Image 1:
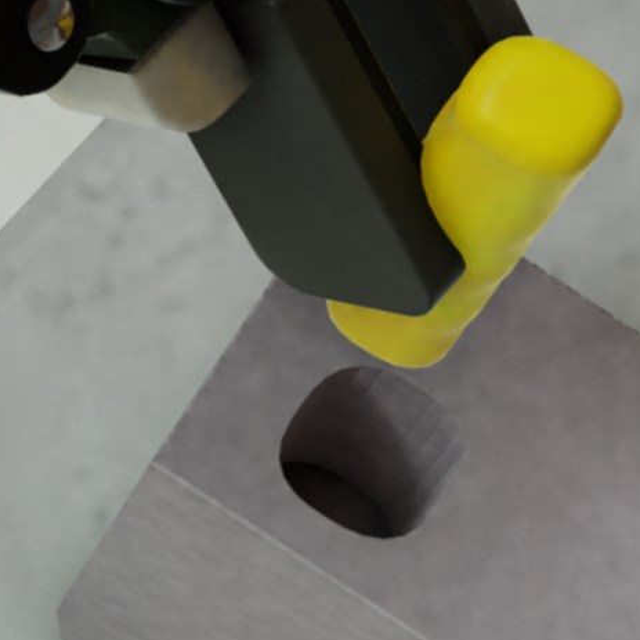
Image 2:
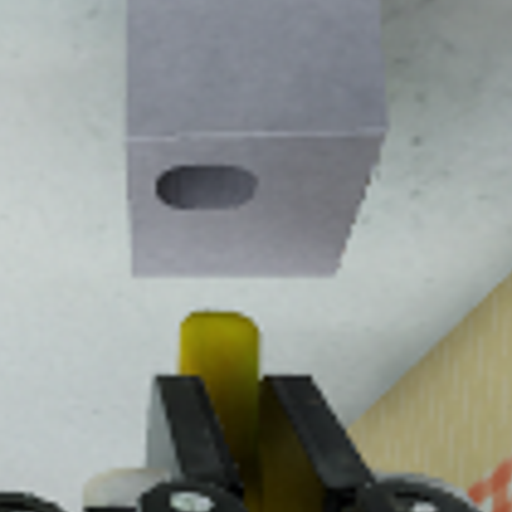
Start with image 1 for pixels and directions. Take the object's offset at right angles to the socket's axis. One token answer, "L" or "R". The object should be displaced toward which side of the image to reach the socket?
R

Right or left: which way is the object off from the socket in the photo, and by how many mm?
Left, 4 mm

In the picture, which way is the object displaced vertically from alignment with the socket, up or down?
Up
